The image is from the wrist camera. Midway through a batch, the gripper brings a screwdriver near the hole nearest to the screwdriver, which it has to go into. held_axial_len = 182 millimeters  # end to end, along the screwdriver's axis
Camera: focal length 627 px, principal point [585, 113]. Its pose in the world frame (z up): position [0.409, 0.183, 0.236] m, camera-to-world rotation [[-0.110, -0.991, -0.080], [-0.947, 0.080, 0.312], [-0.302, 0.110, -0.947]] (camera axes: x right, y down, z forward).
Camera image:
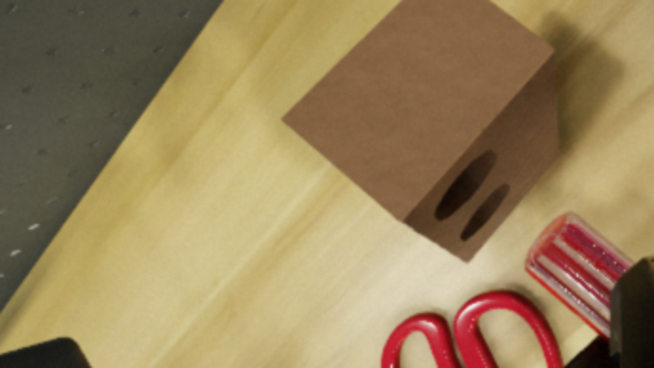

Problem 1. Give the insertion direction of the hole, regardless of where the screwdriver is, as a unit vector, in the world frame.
[0.66, 0.75, 0.00]

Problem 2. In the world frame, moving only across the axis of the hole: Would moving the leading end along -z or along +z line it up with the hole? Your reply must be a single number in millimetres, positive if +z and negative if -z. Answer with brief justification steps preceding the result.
Move toward the bottom of the picture ≈ 2.4 mm, along [-0.67, 0.59, 0.46]
Move to the far side ≈ -1.6 mm, along [-0.34, 0.30, -0.89]
z: 2.4 × 0.46 + -1.6 × -0.89 = 2.5 mm
=> +2.5

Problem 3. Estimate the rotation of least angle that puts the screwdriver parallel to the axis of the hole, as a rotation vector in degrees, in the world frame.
[5, -4, -3]

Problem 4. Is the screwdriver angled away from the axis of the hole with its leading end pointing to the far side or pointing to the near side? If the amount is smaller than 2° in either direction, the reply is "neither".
Far side
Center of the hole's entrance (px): [467, 184]
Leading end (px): [544, 237]
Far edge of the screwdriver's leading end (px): [551, 242]
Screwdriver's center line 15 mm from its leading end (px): [585, 270]
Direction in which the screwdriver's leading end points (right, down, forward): [-0.77, -0.56, 0.30]
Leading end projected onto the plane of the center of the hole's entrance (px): [474, 178]
